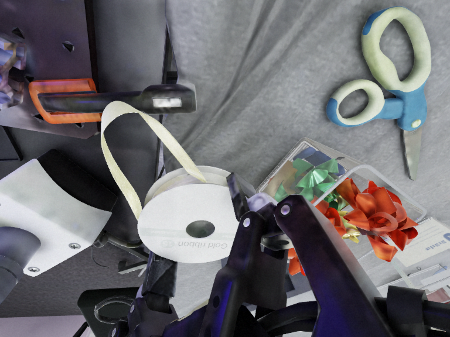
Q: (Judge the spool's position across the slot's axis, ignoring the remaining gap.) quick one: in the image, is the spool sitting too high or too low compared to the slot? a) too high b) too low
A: b

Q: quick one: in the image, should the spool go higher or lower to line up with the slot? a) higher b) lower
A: a
